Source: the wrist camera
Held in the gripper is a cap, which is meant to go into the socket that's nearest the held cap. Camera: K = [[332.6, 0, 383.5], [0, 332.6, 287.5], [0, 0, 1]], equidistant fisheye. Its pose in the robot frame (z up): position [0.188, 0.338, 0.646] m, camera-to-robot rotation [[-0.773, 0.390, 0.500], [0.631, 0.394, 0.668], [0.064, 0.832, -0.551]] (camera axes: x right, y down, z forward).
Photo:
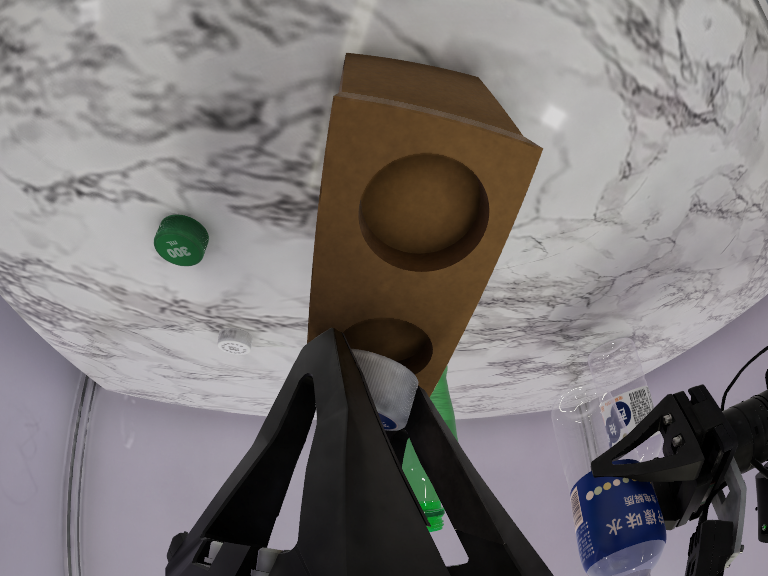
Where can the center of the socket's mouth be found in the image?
[384, 353]
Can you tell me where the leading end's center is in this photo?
[372, 372]
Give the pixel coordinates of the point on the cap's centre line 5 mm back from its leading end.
[368, 385]
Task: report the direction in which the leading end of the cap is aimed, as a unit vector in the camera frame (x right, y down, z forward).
[0.28, -0.77, 0.58]
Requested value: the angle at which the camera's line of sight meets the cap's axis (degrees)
69 degrees
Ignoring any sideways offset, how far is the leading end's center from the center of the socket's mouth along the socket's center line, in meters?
0.0059 m
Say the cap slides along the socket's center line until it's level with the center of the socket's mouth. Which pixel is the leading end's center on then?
[373, 358]
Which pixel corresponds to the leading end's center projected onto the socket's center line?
[384, 367]
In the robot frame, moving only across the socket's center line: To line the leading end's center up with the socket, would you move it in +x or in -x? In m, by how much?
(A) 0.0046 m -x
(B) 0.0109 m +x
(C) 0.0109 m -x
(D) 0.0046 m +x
A
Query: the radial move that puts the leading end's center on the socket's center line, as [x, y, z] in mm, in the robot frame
[-4.6, 0.4, -0.6]
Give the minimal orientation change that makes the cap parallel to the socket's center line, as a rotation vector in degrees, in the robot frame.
[2, -21, -6]
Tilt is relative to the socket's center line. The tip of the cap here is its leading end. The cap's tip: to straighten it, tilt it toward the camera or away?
Away, by 16°.
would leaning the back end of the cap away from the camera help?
no
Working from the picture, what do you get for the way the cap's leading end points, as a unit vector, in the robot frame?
[-0.22, 0.26, -0.94]
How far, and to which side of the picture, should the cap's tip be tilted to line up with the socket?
15° to the left
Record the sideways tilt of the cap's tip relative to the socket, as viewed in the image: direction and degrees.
Right, 15°
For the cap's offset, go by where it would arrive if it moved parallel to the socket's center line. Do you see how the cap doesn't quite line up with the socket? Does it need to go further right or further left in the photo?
It needs to go further right.
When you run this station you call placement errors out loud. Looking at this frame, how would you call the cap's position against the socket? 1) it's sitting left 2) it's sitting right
1
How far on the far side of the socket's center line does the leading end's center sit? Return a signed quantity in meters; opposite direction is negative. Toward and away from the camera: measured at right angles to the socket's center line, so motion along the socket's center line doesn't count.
0.0028
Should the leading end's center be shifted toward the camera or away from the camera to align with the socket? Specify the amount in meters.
toward, 0.0028 m
